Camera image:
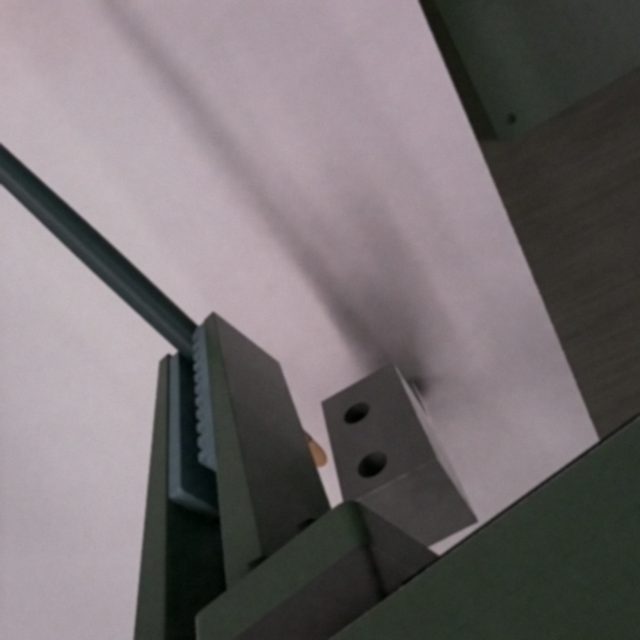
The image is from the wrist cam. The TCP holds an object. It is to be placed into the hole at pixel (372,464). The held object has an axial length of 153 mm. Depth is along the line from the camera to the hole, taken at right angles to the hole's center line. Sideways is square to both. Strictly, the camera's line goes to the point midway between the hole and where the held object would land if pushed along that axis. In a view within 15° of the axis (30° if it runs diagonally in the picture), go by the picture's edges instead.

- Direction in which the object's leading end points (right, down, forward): [0.67, 0.69, 0.26]
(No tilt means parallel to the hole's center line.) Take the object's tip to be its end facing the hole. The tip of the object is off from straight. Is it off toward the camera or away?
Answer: toward
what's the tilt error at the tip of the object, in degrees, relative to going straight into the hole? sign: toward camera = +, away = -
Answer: +14°
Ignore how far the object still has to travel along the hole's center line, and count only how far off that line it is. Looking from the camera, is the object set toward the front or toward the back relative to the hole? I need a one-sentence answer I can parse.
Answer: It is set toward the front.
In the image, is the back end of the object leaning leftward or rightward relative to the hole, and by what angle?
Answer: Leftward, 7°
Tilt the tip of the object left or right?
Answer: Left
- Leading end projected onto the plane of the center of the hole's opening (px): (346, 491)
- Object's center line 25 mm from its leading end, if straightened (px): (274, 404)
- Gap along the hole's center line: 1.22 cm
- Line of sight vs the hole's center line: 47°
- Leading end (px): (324, 465)
